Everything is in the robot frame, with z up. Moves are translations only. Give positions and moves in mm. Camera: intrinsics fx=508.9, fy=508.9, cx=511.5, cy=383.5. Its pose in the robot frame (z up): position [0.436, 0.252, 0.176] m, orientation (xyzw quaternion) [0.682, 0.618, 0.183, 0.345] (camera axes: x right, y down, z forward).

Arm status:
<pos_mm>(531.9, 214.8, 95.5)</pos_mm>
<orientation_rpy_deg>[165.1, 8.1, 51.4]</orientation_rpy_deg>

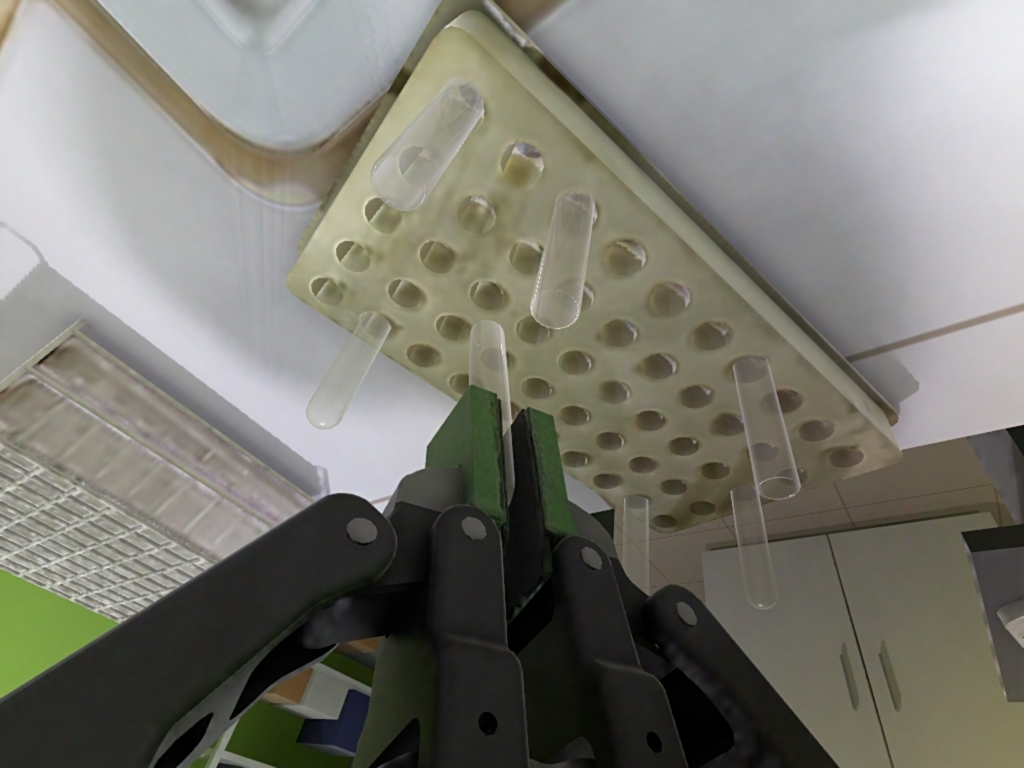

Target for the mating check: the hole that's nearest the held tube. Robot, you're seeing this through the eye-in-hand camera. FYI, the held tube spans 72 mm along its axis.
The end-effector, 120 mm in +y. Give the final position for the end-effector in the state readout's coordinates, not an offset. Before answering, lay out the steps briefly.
Now at (531.9, 214.8, 95.5)
Move by (0.0, 120.0, 0.0)
x: 531.9 + 0.0 = 531.9
y: 214.8 + 120.0 = 334.8
z: 95.5 + 0.0 = 95.5
So: (531.9, 334.8, 95.5)
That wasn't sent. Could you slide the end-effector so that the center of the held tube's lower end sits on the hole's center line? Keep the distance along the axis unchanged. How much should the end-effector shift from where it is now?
(-4.5, -2.5, 0.0)
